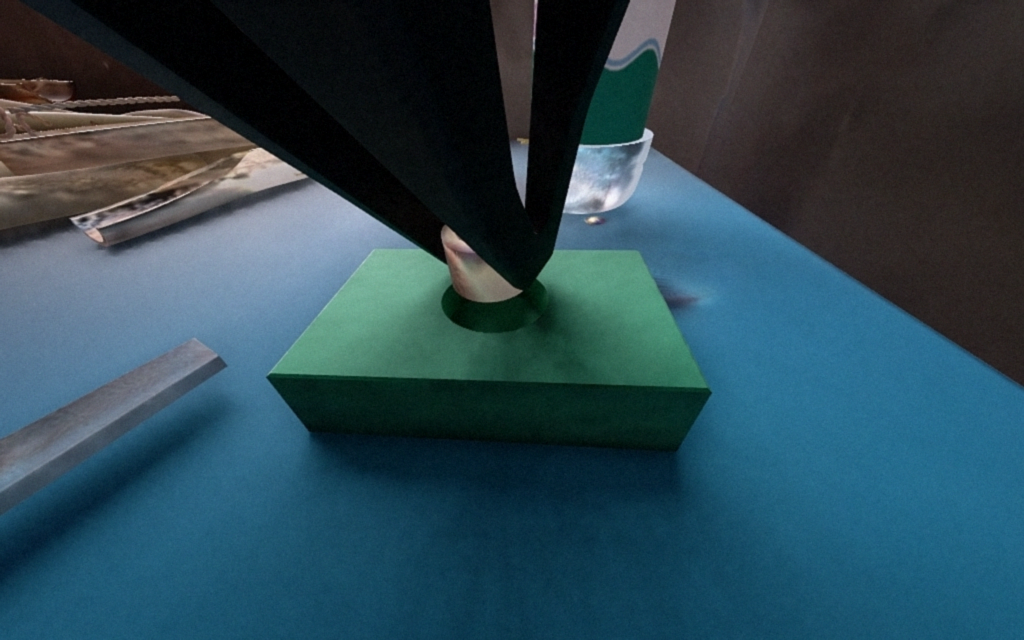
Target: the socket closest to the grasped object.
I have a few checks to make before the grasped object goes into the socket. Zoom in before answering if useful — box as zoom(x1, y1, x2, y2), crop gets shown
zoom(410, 220, 610, 420)
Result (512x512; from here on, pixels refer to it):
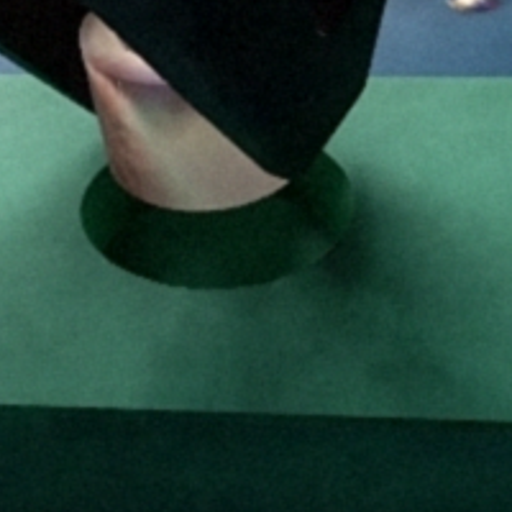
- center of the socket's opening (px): (219,196)
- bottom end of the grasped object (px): (209,144)
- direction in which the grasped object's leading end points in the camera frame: [0.08, 0.72, 0.69]
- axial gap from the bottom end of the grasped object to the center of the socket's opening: 1.1 mm
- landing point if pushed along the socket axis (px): (210,153)

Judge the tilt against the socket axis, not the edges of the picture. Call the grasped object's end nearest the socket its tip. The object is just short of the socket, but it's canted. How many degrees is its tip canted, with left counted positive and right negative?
-4°

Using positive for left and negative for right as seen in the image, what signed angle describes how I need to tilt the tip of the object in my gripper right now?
4°

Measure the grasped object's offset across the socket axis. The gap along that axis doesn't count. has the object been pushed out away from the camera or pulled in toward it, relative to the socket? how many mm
pushed out away from the camera, 8.2 mm

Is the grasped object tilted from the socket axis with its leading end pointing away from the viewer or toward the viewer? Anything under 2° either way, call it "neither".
away

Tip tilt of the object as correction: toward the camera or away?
As correction, the tip should be tilted 4° toward the camera.
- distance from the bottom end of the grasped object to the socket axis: 8.2 mm
